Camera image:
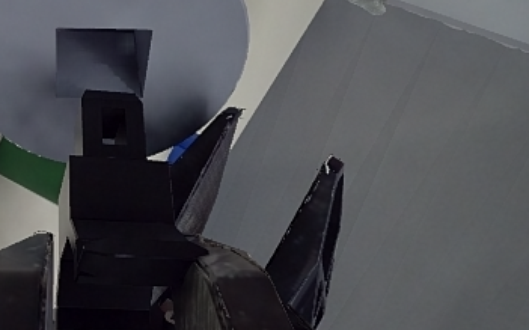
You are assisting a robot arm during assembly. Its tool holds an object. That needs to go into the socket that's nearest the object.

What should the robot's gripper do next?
Swing the object's tail end 11° toward the camera, pivoting on its leading end. Roll it 6° counterclockwise, as seen from its tail end. Shift the object 0.6 mm left and 1.9 mm toward the camera. Then slide it straight in.
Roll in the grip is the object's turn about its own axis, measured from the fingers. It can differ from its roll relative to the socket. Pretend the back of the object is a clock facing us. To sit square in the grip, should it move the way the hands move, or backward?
It should move backward, 7°.
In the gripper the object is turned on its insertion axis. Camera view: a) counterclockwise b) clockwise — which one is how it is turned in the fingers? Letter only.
b
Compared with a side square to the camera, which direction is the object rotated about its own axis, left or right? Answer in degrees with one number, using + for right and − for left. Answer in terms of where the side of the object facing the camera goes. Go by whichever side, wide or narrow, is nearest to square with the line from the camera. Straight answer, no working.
13
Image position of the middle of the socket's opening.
(101, 65)
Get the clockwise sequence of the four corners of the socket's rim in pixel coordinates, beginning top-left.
(55, 27), (153, 29), (142, 98), (55, 97)
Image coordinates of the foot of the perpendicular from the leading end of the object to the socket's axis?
(103, 96)
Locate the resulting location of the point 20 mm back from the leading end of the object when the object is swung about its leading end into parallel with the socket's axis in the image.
(111, 176)
